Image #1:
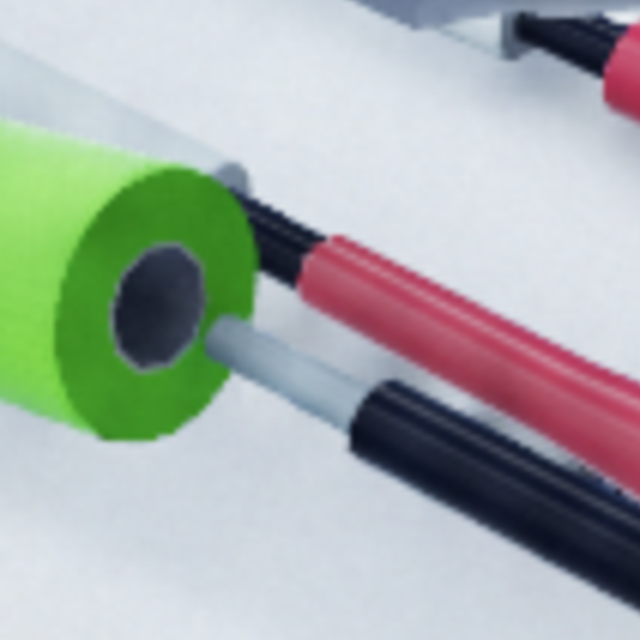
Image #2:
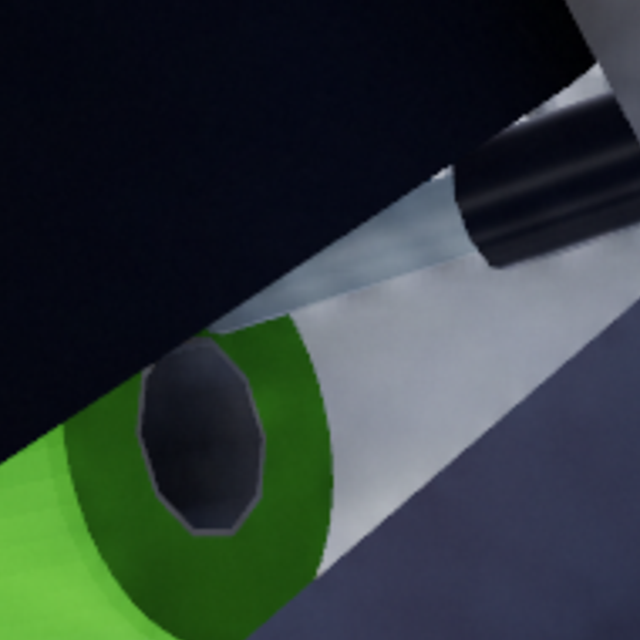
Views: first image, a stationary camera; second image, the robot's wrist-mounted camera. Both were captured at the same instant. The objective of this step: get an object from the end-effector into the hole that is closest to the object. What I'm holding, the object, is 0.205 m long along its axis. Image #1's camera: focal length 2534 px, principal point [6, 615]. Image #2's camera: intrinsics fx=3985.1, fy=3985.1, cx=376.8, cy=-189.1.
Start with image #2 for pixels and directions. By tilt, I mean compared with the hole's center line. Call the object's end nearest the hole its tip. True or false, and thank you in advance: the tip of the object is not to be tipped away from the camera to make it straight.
False

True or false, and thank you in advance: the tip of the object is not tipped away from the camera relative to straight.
True

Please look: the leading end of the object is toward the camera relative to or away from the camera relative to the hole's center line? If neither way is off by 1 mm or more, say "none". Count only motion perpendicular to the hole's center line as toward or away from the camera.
Away

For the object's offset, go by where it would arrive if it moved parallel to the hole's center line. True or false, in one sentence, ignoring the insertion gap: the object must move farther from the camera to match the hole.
False, it must not move farther from the camera.

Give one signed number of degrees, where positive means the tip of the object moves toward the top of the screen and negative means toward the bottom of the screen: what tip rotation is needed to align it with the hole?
4

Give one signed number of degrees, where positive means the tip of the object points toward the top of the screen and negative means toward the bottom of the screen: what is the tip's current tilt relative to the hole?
-4

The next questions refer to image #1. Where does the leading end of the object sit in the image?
[221, 337]

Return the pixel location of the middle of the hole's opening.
[159, 307]

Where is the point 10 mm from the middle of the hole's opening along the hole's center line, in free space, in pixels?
[313, 356]

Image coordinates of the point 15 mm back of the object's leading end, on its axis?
[460, 464]

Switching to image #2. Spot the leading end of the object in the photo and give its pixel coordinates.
[210, 299]

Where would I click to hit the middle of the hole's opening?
[202, 435]

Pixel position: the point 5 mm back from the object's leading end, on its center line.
[345, 253]

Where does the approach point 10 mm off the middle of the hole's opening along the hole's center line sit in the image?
[461, 378]

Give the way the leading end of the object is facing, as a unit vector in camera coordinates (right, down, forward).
[-0.86, 0.33, 0.39]

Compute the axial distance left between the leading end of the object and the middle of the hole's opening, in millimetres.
0.5 mm

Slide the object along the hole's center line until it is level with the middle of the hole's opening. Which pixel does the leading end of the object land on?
[197, 302]

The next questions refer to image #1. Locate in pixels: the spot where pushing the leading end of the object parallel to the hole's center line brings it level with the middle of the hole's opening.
[213, 334]

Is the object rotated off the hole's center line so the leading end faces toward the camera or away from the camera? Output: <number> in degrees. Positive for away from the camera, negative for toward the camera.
-6

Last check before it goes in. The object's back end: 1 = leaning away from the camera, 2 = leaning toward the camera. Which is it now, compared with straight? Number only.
1

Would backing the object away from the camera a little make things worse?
Yes

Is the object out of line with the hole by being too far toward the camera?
No
